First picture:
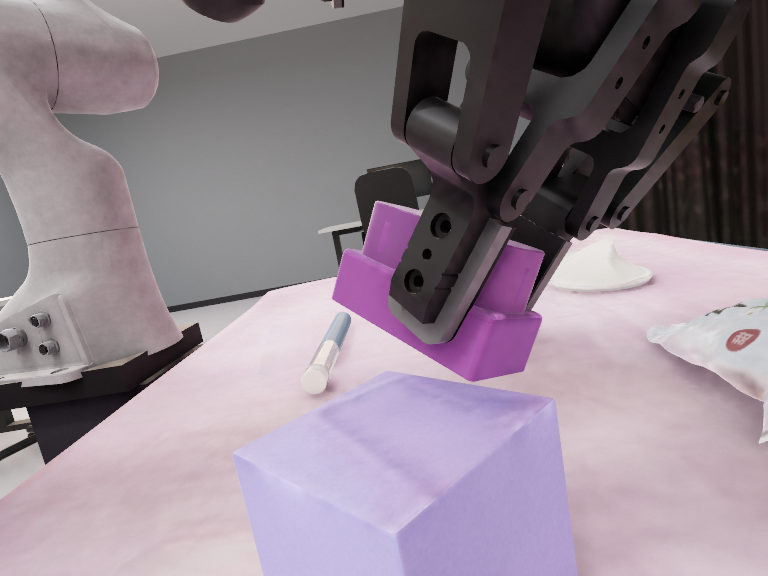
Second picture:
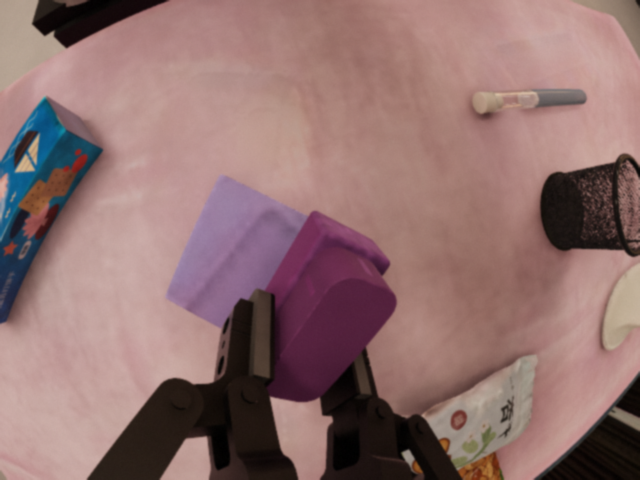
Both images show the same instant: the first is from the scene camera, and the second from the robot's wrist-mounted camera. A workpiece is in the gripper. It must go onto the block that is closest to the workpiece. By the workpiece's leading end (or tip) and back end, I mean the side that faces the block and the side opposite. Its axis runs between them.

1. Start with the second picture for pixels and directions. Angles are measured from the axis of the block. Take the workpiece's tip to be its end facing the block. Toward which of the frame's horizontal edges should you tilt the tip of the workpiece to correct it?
Toward the bottom edge

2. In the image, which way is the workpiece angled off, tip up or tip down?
Tip up

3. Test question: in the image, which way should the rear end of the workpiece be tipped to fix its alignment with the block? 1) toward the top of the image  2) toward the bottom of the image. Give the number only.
1

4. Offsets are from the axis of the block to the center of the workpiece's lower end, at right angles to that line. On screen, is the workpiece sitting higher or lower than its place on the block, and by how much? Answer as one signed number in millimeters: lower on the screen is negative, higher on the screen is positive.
-6.5 mm

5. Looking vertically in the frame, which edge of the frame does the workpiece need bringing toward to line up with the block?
The top edge

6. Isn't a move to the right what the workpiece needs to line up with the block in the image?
No

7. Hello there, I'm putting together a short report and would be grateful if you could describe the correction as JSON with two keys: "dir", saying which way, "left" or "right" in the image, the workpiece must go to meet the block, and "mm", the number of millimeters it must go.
{"dir": "left", "mm": 24.6}

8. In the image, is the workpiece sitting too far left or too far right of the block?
Right

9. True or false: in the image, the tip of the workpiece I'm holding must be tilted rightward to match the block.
True

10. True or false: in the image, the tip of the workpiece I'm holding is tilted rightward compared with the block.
False
